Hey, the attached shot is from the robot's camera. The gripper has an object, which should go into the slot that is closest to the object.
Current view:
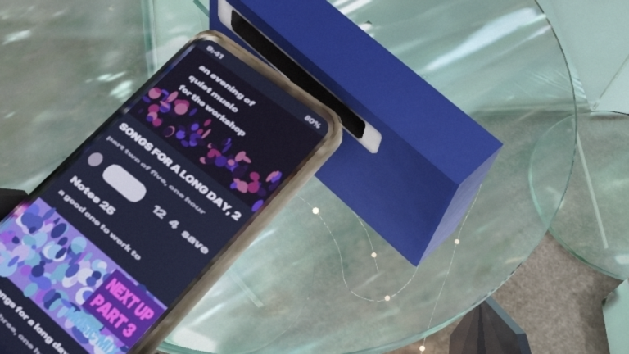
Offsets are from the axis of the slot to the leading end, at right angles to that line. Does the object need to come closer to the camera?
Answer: Yes.

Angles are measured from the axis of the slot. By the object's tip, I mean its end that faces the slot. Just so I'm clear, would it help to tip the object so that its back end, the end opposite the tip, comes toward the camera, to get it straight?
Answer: Yes

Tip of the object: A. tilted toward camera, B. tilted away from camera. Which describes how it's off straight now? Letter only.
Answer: A

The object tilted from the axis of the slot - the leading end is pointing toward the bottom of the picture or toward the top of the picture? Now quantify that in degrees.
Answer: up, 10 degrees

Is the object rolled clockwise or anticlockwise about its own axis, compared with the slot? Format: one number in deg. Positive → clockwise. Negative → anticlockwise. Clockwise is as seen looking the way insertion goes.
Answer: -2

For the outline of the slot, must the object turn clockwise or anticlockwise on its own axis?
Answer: clockwise

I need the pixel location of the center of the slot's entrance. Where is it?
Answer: [295, 73]

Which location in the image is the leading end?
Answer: [277, 77]

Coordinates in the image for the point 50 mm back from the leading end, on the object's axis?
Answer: [189, 168]

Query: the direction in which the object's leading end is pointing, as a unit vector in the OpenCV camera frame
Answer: [0.64, -0.71, 0.30]

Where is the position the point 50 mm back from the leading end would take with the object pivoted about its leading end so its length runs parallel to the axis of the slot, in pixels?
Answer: [177, 148]

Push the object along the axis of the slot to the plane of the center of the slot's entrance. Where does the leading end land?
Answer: [288, 69]

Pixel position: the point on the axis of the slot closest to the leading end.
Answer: [284, 81]

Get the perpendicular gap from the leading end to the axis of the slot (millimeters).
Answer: 3 mm
